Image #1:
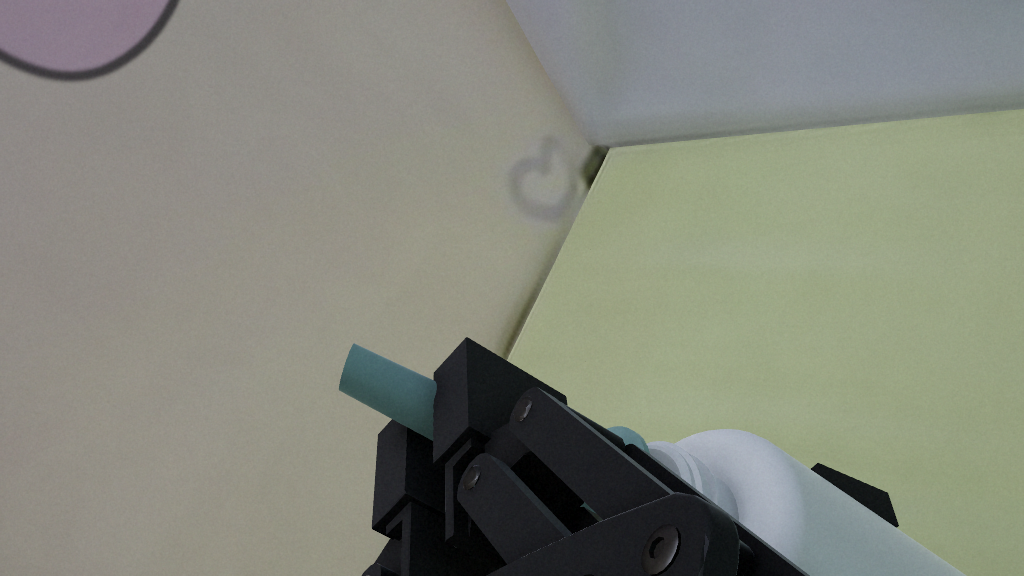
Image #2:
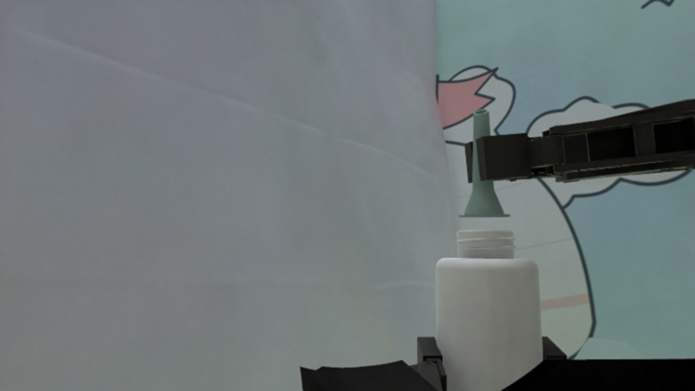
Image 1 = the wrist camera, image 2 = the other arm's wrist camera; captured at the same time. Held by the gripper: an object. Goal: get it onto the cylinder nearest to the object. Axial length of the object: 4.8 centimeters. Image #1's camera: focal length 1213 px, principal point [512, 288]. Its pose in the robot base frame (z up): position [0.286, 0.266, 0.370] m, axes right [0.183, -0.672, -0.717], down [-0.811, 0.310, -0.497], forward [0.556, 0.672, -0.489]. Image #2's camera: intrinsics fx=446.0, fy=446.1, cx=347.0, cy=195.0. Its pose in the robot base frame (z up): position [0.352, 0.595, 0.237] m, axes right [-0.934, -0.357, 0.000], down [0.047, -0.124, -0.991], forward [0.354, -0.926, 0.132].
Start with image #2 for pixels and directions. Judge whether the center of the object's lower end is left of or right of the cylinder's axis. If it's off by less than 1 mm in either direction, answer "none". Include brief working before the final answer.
Leading end at [483, 217], cylinder at [484, 230]
Gap along the axis ≈ 5.9 mm
Pushed straight on, it lands at [484, 230]
Its miss has a component of 0.3 px left
Scale that way ≈ 2.39 px/mm
Offset = 0.3 / 2.39 = 0.1 mm
Answer: none
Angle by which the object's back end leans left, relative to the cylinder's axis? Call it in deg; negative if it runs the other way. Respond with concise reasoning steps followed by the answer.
Leading end at [483, 217]
30 mm back along its center line: [482, 148]
If it were straight, that would be at [481, 150]
The difference has a component of 1.0 px right
At about 2.36 px/mm, that's 1.0 / 2.36 = 0.4 mm
Its back end leans asin(0.4 / 30) = 1° that way, so its leading end points left
Answer: -1
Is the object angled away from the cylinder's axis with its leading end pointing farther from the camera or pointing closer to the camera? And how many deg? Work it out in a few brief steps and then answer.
Leading end at [483, 217]
30 mm back along its center line: [482, 148]
If it were straight, that would be at [481, 150]
The difference has a component of 1.5 px closer to the camera
At about 0.51 px/mm, that's 1.5 / 0.51 = 2.9 mm
Its back end leans asin(2.9 / 30) = 6° that way, so its leading end points farther from the camera
Answer: farther, 6°
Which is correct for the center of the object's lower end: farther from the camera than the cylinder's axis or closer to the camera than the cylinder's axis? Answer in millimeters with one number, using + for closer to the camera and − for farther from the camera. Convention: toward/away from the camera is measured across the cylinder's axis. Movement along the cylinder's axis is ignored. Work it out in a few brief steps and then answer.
Image #2: leading end at [483, 217], cylinder at [484, 230]
Image #1: leading end at [602, 494], cylinder at [629, 510]
Let g be the gap along the axis, d the offset away from image #2's camera, and s the offset to the right in image #2
s ≈ -0.1 mm
In image #2 it looks 5.9 mm out along the axis: 1.0 g - 0.05 d = 5.9
In image #1 it looks 0.0 mm across the axis (down is positive): -0.59 d + 0.8 s = 0.0
Solving: g = 5.9 mm, d = -0.1 mm
Answer: +0.1
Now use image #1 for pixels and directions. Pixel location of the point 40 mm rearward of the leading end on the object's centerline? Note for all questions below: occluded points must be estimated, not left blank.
[385, 386]
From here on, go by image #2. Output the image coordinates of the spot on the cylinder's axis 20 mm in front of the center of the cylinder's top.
[482, 185]
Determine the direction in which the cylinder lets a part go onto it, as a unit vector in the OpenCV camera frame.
[0.00, 0.99, -0.13]
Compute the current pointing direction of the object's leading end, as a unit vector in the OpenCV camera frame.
[0.01, 1.00, -0.04]
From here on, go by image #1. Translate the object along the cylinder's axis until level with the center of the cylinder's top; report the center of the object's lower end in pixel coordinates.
[628, 510]
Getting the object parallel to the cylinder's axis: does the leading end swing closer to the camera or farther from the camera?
farther
